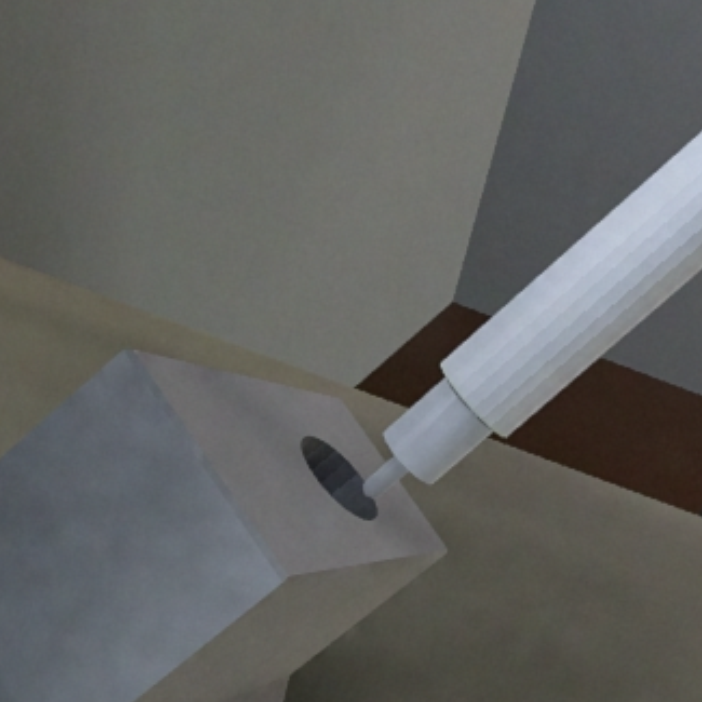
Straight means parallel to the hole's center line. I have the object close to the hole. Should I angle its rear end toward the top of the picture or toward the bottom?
Bottom
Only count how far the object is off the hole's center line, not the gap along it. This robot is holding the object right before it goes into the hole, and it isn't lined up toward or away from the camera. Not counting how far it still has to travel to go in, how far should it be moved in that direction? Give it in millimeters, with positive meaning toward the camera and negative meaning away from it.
-2 mm
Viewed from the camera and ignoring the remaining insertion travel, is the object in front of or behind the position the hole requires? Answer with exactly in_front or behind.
in_front
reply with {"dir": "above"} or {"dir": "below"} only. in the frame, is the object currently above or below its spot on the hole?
{"dir": "below"}
